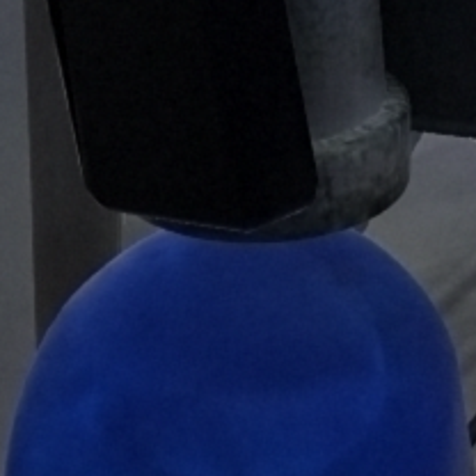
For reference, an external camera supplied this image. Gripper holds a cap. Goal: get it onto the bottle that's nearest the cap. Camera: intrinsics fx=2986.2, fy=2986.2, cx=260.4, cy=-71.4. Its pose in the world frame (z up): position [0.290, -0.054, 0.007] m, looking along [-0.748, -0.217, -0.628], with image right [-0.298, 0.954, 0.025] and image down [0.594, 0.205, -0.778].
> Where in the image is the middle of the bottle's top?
[244, 298]
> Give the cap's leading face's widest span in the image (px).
299 px
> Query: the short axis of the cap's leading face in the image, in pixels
129 px
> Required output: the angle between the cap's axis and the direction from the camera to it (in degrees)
64.4°
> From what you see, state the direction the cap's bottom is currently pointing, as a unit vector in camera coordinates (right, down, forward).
[0.02, 0.93, 0.36]
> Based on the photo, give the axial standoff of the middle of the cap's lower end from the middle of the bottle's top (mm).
7.6 mm
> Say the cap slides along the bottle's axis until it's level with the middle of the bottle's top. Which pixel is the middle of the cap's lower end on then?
[258, 241]
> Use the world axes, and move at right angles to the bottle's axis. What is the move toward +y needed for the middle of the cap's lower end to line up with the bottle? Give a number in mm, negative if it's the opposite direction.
0.9
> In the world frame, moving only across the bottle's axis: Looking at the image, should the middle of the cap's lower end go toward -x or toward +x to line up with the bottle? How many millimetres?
+x, 6.9 mm
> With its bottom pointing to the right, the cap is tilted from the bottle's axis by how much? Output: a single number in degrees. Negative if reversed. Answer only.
3.1
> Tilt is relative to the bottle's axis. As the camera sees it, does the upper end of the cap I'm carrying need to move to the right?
Yes
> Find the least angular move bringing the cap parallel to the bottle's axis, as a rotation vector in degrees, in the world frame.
[-8, 16, 0]
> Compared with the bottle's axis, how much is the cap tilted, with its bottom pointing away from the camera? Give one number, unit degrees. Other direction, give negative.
-18.0
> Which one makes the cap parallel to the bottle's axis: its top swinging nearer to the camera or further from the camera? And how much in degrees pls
Nearer, 18.0°
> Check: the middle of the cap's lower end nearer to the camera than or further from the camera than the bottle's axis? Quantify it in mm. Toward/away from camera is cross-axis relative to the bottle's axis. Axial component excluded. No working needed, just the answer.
Further, 6.9 mm
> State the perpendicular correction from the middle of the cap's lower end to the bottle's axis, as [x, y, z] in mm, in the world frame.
[6.9, 0.9, 0.0]
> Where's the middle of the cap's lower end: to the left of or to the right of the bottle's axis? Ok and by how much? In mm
Right, 1.1 mm
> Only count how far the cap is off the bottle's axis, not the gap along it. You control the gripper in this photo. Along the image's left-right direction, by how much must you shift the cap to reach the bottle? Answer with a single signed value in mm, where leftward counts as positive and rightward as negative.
+1.1 mm
